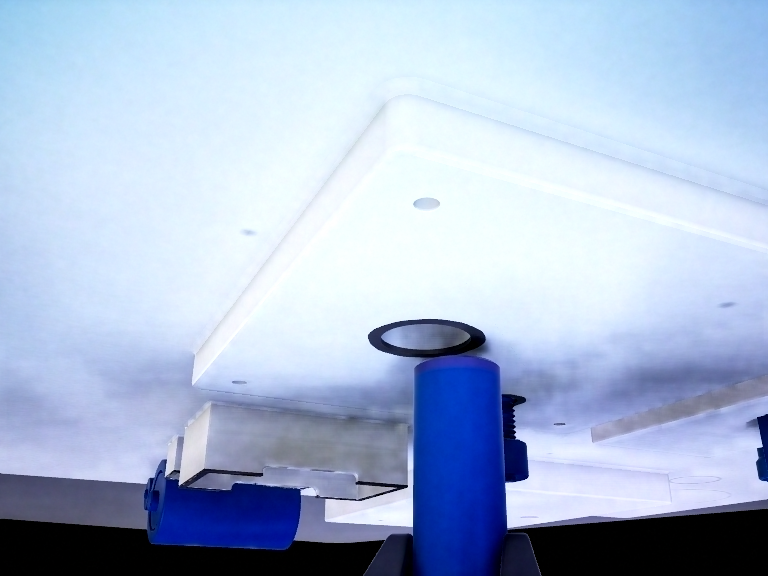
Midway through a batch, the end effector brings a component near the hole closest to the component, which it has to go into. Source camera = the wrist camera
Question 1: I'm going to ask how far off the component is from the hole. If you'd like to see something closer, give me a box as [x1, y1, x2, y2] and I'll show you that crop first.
[280, 166, 690, 576]
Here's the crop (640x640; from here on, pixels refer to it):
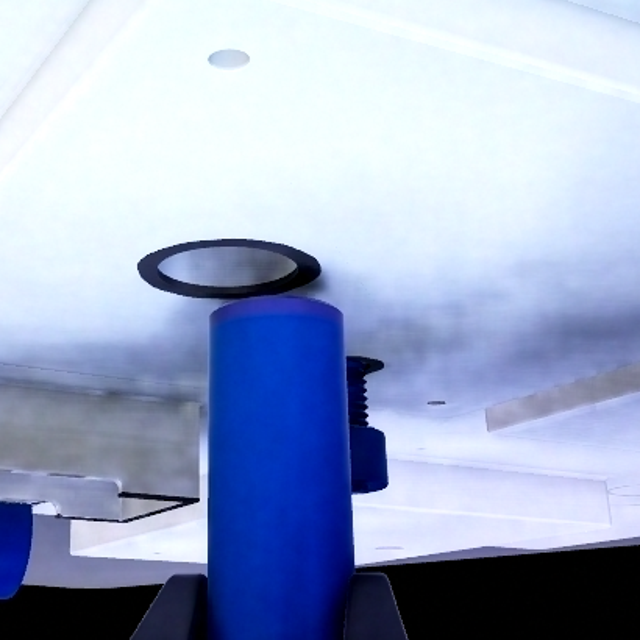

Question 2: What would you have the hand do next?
Move the component 6 mm left. Then guide it straight in.
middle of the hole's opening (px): (226, 271)
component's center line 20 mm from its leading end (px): (280, 486)
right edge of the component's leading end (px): (343, 314)
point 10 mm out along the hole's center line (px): (227, 351)
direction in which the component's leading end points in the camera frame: [0.01, -0.92, 0.40]

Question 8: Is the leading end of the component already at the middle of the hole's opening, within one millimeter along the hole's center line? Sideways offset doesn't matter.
no
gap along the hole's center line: 6 mm
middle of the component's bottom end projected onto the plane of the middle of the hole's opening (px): (274, 270)
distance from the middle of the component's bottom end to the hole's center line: 6 mm
